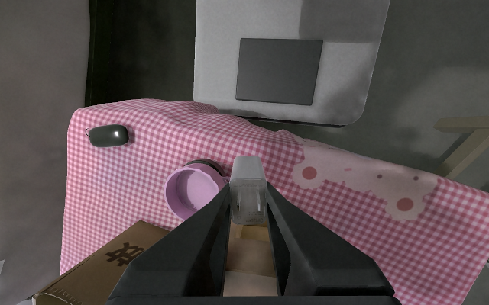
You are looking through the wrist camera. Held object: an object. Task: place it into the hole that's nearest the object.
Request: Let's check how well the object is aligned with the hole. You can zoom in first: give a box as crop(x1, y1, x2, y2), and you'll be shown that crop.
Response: crop(160, 120, 300, 260)
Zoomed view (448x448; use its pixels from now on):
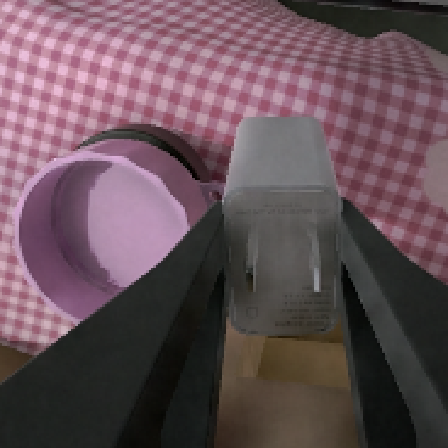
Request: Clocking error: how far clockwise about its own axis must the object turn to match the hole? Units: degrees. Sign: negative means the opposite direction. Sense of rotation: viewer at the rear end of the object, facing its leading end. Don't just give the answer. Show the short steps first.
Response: Across its leading end, its midline runs from [242, 275] to [323, 274]
Matched to the hole, that would run from [242, 271] to [323, 278]
So it's rolled about 8° anticlockwise
Answer: +8
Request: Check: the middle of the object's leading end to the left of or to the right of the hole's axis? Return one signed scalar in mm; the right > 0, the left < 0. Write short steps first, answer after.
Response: Leading end at [282, 274], hole at [303, 320]
Gap along the axis ≈ 12.1 mm
Pushed straight in, it lands at [282, 313]
Its miss has a component of 20.5 px to the left
Scale that way ≈ 3.53 px/mm
Offset = 20.5 / 3.53 = 5.8 mm
Answer: -5.8
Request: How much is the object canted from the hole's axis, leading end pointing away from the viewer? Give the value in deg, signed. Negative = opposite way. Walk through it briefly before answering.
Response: If it were straight, the object would be seen about 60° from end-on
It's seen about 51° from end-on
Its rear end leans 60 - 51 = 9° toward the viewer, so its leading end points away from the viewer
Answer: +9
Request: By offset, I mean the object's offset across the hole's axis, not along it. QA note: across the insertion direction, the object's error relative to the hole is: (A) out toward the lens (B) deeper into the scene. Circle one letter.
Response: B
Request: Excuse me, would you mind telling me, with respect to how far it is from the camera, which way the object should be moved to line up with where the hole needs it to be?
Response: Nearer the camera
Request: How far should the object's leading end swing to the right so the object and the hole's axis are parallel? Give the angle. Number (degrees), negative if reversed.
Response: -1
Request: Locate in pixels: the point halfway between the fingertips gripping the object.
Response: [281, 218]
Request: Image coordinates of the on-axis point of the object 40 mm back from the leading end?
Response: [280, 145]
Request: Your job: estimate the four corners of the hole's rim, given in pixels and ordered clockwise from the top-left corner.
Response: [265, 273], [353, 279], [358, 389], [233, 375]
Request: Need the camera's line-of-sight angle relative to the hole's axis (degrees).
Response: 56 degrees
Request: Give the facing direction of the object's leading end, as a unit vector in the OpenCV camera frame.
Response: [0.02, 0.95, 0.32]
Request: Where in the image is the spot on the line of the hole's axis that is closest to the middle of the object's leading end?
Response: [303, 280]
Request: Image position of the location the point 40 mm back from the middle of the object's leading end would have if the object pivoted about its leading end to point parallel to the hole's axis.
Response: [282, 137]
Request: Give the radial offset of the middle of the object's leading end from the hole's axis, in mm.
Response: 6.5 mm
